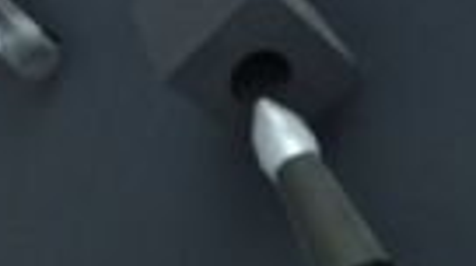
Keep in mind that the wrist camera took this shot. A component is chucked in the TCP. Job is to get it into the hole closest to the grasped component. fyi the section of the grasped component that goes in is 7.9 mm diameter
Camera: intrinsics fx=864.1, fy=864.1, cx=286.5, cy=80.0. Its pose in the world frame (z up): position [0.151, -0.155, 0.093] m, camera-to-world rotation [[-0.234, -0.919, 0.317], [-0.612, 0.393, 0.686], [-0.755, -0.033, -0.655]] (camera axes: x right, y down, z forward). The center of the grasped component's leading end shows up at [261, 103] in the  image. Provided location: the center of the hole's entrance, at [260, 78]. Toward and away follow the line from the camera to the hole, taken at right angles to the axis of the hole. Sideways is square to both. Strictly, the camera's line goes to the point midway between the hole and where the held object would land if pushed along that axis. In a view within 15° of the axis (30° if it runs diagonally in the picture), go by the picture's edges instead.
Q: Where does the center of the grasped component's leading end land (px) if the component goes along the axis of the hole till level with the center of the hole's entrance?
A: [257, 96]

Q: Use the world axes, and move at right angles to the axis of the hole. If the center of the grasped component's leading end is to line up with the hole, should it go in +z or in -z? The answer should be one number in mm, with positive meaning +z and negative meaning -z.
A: +1

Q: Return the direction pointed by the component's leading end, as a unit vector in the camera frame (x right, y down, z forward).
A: [-0.38, -0.64, 0.67]

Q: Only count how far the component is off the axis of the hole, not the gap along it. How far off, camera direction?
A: 2 mm too far from the camera.

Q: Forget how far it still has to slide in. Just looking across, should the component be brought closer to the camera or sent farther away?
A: closer

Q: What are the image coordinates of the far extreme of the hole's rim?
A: [273, 100]

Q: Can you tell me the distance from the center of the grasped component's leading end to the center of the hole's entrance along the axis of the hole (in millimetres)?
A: 2

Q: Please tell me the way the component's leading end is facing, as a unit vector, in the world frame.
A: [0.89, 0.44, -0.13]

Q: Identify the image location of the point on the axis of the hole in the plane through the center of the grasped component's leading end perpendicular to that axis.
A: [265, 85]

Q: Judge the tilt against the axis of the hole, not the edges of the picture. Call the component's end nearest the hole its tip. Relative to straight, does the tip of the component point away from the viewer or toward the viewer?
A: toward

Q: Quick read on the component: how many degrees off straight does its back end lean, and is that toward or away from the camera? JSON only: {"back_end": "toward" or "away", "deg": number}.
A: {"back_end": "away", "deg": 10}

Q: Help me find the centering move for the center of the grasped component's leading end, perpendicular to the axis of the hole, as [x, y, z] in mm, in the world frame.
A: [1.7, -2.3, 0.7]

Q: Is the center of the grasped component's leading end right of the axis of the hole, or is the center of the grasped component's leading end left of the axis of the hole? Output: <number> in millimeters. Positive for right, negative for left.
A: -2

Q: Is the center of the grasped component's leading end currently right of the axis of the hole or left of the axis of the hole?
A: left
